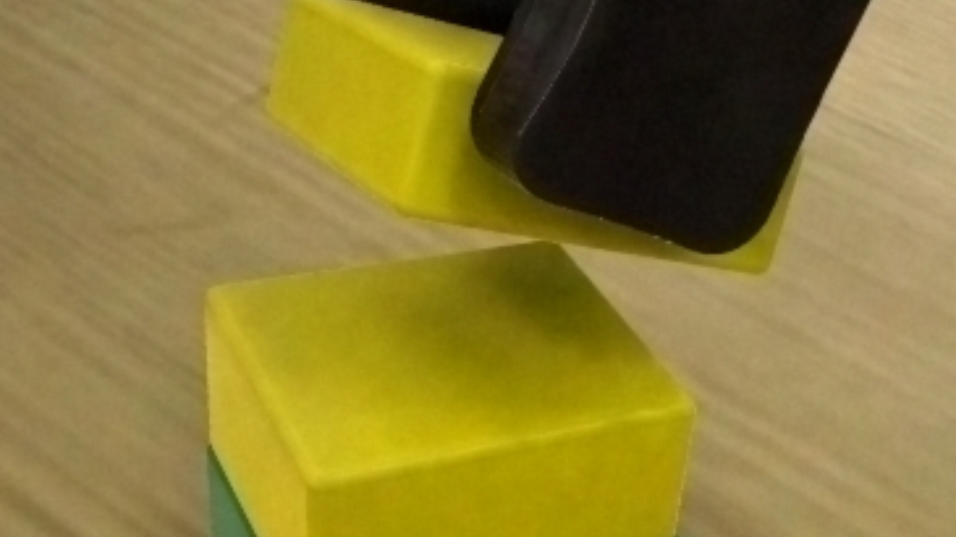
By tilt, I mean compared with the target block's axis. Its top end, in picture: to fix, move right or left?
left
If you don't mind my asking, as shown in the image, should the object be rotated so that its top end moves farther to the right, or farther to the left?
Its top end should move 10° farther to the left.
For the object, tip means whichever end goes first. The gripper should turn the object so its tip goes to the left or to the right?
So the tip goes to the right.
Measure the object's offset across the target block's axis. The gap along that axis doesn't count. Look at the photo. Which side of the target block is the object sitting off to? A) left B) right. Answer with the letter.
B
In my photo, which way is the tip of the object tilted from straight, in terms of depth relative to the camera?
Toward the camera
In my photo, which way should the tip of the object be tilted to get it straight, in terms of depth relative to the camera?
Away from the camera
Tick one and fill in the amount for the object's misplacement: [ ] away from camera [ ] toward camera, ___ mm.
Away from camera, 2 mm
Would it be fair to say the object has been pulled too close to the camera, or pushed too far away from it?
pushed
